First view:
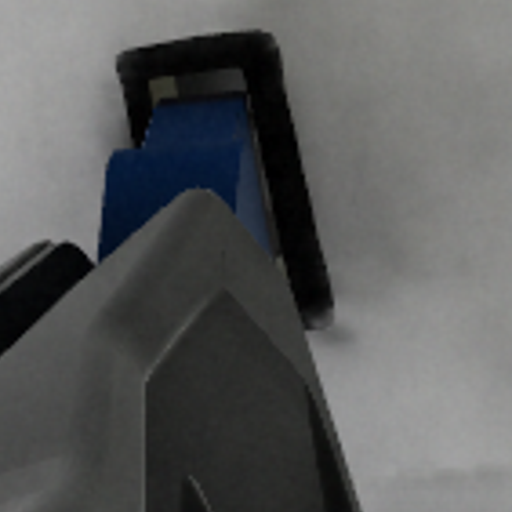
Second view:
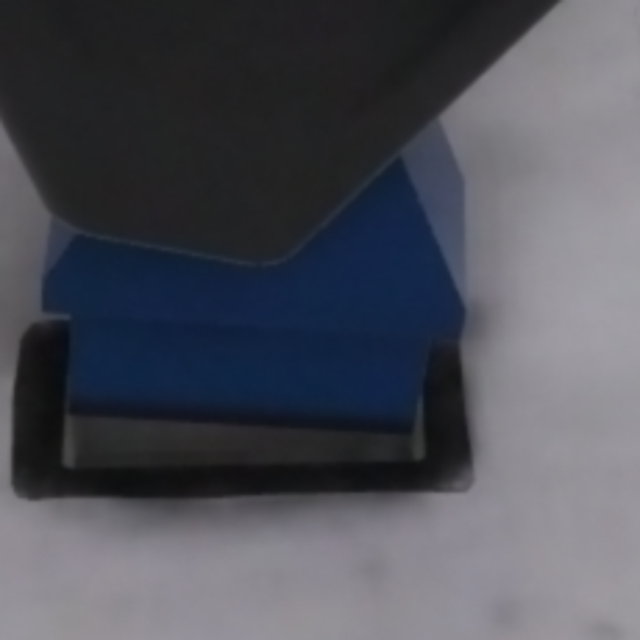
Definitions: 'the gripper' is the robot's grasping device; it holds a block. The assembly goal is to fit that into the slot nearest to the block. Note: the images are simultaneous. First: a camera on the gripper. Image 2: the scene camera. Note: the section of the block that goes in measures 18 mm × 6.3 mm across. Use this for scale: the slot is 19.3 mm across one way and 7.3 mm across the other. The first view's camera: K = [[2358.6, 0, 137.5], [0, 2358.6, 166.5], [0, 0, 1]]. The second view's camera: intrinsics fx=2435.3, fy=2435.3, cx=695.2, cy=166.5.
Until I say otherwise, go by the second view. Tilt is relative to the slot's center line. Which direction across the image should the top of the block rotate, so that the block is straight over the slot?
Left
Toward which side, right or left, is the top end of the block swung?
right
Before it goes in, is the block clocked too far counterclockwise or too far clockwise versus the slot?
clockwise
